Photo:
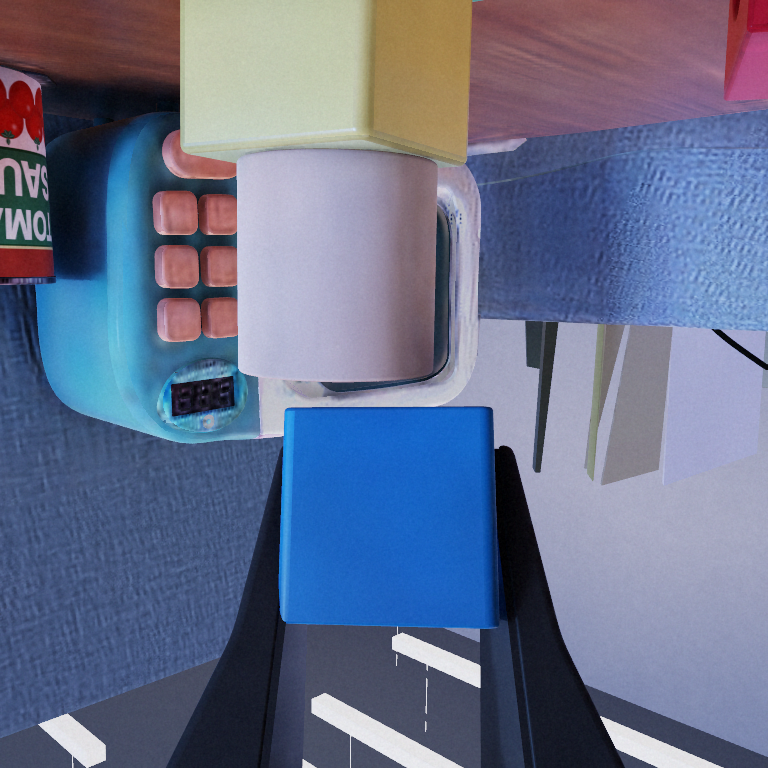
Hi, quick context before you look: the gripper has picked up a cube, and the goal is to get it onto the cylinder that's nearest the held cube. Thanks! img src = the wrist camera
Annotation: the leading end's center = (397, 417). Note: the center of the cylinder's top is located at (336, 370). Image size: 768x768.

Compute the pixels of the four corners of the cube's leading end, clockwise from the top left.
(280, 406), (494, 405), (493, 425), (322, 425)

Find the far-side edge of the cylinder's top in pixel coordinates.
(339, 360)

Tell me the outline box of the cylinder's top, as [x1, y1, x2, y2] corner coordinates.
[238, 360, 432, 382]

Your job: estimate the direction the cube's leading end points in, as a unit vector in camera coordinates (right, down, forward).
[0.01, -0.99, 0.14]

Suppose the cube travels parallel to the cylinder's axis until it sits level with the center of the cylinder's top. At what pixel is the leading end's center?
(397, 369)

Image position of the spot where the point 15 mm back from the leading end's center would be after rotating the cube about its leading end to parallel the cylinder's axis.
(395, 512)

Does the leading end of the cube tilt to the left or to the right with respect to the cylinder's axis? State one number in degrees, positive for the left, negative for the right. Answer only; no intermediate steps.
0

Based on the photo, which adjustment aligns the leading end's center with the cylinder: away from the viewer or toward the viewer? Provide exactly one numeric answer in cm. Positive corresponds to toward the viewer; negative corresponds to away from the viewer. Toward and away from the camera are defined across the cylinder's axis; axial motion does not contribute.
0.28

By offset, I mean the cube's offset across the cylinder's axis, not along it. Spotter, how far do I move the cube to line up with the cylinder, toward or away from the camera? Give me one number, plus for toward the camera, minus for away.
+2.8 mm

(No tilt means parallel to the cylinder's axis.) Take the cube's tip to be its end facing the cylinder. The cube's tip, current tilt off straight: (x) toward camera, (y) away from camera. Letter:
y

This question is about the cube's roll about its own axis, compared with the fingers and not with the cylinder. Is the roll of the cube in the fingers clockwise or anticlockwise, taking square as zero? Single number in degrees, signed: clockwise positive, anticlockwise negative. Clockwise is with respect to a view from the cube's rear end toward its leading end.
-7

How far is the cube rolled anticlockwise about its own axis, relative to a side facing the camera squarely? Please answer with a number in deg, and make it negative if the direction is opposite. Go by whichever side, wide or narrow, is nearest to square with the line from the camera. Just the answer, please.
6

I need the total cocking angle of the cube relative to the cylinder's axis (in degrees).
15 degrees

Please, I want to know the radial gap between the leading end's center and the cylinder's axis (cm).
0.96 cm
